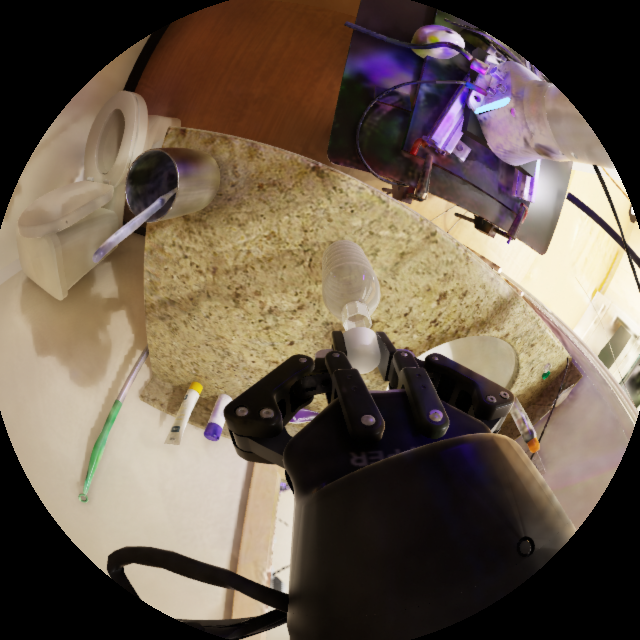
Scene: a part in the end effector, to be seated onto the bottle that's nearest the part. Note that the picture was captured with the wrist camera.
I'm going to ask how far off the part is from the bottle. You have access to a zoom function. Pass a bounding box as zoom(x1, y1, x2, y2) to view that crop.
zoom(300, 290, 400, 390)
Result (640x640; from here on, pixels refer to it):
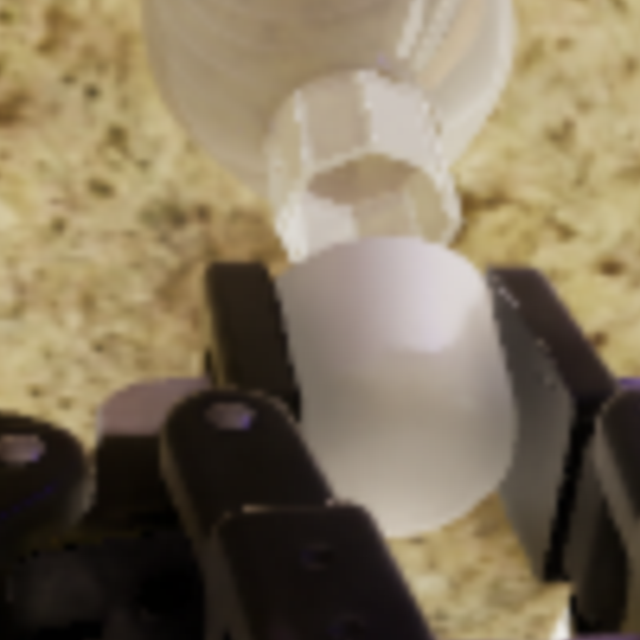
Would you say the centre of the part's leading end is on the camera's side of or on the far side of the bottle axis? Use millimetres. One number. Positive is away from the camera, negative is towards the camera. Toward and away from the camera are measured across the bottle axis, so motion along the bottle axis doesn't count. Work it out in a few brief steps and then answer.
Leading end at (372, 324), bottle at (369, 223)
Gap along the axis ≈ 13.9 mm
Pushed straight on, it lands at (360, 255)
Its miss has a component of 29.8 px away from the camera
Scale that way ≈ 6.56 px/mm
Offset = 29.8 / 6.56 = 4.5 mm
Answer: +4.5
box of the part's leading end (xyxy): [250, 233, 491, 405]
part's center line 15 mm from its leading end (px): (389, 421)
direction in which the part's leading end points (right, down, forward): [-0.01, -0.64, 0.76]
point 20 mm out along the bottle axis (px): (388, 325)
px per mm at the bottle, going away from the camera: 6.7
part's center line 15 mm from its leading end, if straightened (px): (386, 410)
